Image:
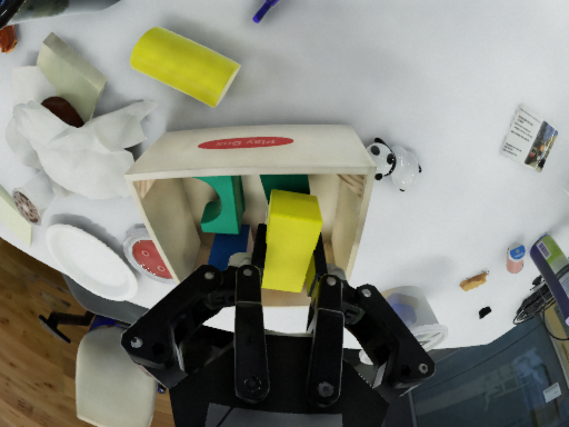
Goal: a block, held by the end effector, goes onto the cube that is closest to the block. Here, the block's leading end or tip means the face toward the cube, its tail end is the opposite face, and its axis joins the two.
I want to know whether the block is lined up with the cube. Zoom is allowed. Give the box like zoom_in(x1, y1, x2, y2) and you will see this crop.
zoom_in(240, 150, 370, 280)
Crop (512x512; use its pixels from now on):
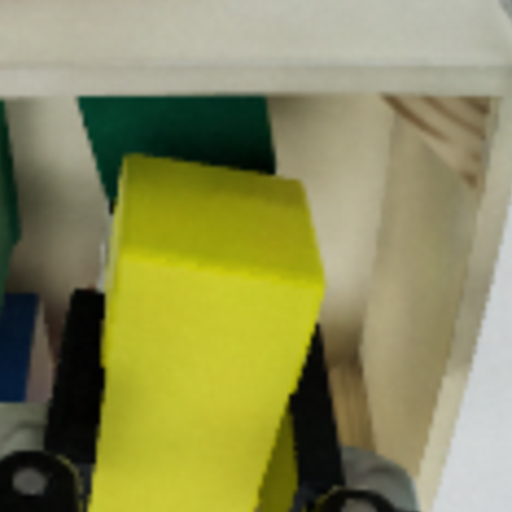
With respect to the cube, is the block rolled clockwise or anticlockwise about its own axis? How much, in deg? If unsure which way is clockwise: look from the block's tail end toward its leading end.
clockwise, 1°
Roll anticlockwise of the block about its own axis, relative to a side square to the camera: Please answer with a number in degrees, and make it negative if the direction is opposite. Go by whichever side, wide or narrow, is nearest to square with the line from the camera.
-8
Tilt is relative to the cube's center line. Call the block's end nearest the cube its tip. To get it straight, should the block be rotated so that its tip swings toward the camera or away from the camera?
Toward the camera
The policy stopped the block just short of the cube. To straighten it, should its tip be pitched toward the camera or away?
Its tip should be pitched toward the camera.
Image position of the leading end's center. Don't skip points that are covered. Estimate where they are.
(185, 315)
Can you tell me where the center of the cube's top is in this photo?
(183, 288)
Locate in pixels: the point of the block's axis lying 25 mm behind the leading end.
(181, 412)
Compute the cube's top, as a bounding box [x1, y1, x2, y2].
[90, 210, 286, 356]
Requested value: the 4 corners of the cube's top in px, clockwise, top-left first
(105, 210), (286, 231), (252, 356), (90, 339)
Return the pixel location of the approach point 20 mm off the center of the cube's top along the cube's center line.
(183, 370)
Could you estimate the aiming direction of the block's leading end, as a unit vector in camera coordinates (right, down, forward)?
[0.03, -0.54, 0.84]
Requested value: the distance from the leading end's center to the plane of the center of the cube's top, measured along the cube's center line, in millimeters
6.6 mm
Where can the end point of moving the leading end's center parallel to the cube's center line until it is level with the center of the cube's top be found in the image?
(185, 289)
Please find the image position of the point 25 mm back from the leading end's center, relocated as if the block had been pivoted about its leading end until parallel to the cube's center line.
(185, 426)
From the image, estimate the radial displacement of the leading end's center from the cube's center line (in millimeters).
0.4 mm
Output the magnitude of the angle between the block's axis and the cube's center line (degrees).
7°
